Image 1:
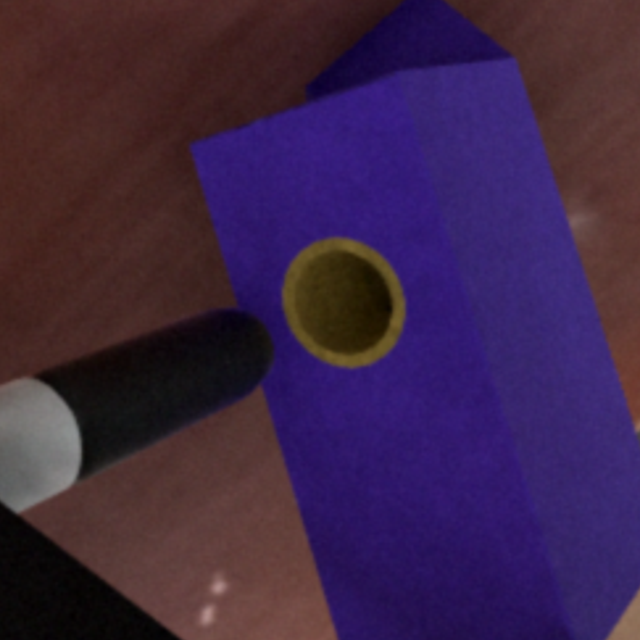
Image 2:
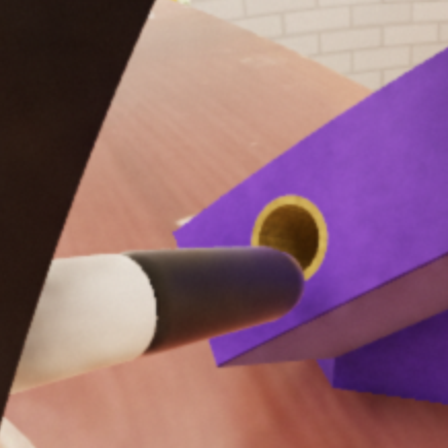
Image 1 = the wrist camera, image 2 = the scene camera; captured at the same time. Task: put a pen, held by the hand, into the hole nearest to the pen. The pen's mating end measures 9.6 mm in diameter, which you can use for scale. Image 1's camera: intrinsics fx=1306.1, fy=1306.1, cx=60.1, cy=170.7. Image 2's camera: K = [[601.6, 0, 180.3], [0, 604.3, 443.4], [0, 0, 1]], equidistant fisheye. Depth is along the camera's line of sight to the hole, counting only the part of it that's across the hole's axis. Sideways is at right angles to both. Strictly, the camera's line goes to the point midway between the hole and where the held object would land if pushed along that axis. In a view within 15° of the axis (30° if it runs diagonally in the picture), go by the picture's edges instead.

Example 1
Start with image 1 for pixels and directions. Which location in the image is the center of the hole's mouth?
(342, 302)
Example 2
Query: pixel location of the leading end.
(247, 343)
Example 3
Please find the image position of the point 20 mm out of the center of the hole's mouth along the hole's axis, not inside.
(245, 345)
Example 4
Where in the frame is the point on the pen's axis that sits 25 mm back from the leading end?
(72, 420)
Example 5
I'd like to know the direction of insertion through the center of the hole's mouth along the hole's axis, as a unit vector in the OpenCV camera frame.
[0.59, -0.10, 0.80]
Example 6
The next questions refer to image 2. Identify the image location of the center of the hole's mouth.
(287, 240)
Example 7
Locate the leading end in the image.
(281, 281)
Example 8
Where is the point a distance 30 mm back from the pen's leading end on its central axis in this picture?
(109, 309)
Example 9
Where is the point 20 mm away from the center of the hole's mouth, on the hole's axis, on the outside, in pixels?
(188, 223)
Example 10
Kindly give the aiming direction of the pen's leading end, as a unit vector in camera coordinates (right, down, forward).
[0.64, -0.29, 0.72]
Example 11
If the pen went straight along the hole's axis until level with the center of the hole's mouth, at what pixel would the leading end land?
(312, 284)
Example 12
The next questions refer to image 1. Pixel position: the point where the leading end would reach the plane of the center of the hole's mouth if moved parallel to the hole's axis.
(280, 329)
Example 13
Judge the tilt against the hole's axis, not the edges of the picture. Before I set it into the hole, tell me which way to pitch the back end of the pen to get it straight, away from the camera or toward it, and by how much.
Toward the camera by 9°
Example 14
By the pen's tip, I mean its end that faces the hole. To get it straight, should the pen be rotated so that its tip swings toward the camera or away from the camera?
Away from the camera
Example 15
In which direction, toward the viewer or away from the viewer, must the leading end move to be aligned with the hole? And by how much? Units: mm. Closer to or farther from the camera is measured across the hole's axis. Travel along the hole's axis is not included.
toward, 8 mm
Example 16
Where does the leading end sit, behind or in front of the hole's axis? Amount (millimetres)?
behind, 8 mm
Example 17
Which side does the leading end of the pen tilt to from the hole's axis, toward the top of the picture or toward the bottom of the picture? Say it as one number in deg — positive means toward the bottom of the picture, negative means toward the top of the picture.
0
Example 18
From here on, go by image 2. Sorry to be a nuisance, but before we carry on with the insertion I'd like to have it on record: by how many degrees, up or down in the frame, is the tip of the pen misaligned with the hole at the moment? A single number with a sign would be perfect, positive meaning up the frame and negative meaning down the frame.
+6°
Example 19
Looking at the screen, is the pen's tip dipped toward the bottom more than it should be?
No
